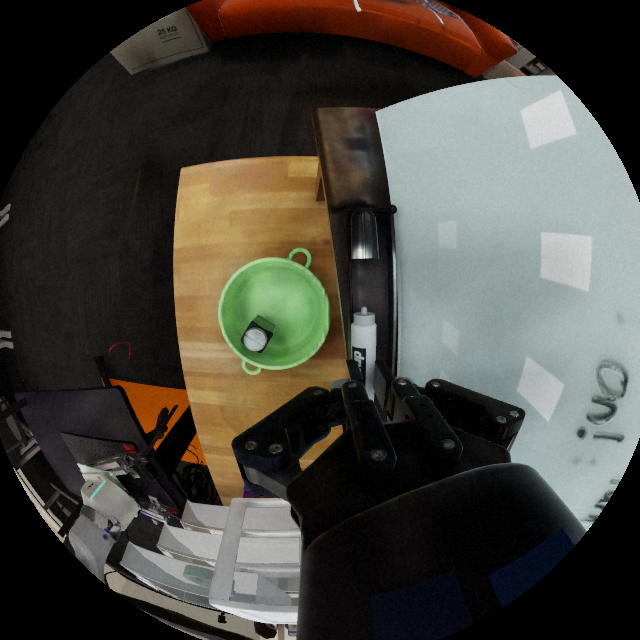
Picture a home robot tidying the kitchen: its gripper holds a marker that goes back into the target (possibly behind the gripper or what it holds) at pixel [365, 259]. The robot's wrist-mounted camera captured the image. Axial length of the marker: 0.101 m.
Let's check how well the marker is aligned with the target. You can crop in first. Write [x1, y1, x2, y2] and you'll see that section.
[290, 250, 460, 420]
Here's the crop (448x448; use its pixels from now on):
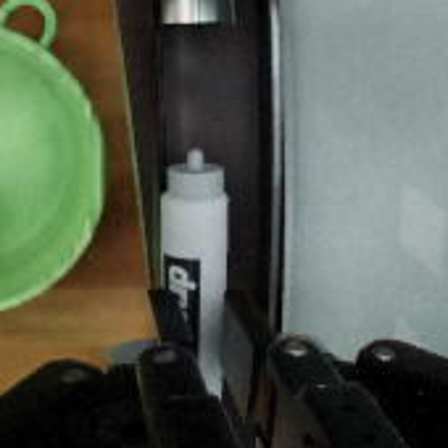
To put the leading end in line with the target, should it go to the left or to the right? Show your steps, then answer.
Leading end at x=195, y=149, target at x=198, y=23
Gap along the axis ≈ 32.0 mm
Pushed straight in, it lands at x=192, y=23
Its miss has a component of 6.0 px to the left
Scale that way ≈ 3.95 px/mm
Offset = 6.0 / 3.95 = 1.5 mm
Answer: Right
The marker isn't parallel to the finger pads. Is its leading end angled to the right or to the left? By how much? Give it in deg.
Left, 1 degree
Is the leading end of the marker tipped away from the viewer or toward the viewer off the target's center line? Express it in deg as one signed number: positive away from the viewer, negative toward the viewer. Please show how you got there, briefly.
If it were straight, the marker would be seen about 99° from end-on
It's seen about 99° from end-on
Its back end leans 99 - 99 = 0°
Answer: 0
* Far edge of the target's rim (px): x=198, y=25
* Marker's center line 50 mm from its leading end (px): x=194, y=327
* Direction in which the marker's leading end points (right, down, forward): [-0.05, -0.98, -0.21]
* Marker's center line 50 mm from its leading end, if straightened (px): x=193, y=327
